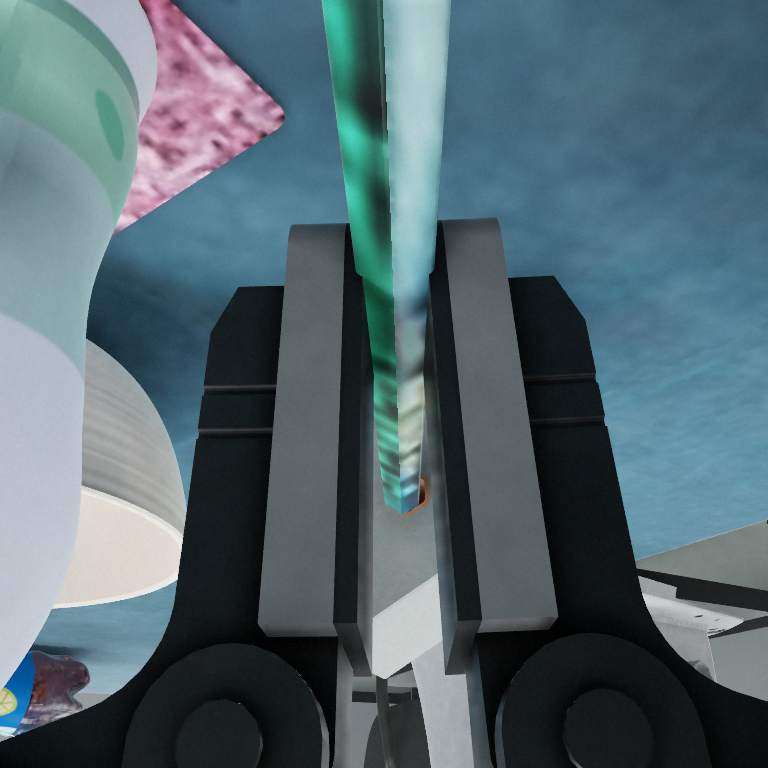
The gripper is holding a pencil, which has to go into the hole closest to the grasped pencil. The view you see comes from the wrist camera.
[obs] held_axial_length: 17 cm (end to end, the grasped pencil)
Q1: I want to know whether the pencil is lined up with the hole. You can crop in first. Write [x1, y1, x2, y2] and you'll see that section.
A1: [340, 420, 470, 550]
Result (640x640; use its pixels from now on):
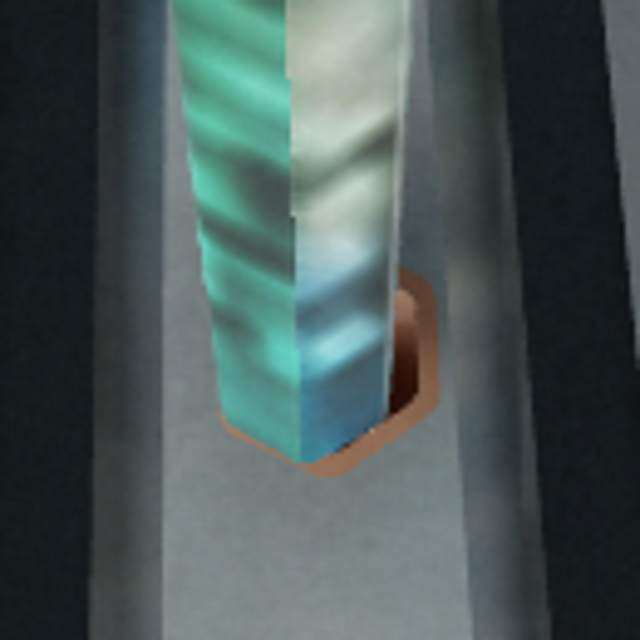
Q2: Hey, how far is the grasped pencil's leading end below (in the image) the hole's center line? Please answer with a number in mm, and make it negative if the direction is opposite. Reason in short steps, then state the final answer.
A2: Leading end at (304, 375), hole at (328, 355)
Gap along the axis ≈ 3.4 mm
Pushed straight in, it lands at (325, 402)
Its miss has a component of 46.3 px down in the image
Scale that way ≈ 22.86 px/mm
Offset = 46.3 / 22.86 = 2.0 mm
Answer: 2.0
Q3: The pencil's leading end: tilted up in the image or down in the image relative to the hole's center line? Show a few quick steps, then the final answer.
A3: Leading end at (304, 375)
30 mm back along its center line: (298, 168)
If it were straight, that would be at (72, 75)
The difference has a component of 104.7 px down in the image
At about 27.37 px/mm, that's 104.7 / 27.37 = 3.8 mm
Its rear end leans asin(3.8 / 30) = 7° that way, so its leading end points up in the image
Answer: up
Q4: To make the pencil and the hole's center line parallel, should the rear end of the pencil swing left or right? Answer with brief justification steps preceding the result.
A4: Leading end at (304, 375)
30 mm back along its center line: (298, 168)
If it were straight, that would be at (72, 75)
The difference has a component of 217.8 px right
At about 28.84 px/mm, that's 217.8 / 28.84 = 7.6 mm
Its rear end leans asin(7.6 / 30) = 15° that way, so its leading end points left
Answer: left
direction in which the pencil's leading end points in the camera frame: [0.03, 0.37, 0.93]
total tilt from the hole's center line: 16 deg
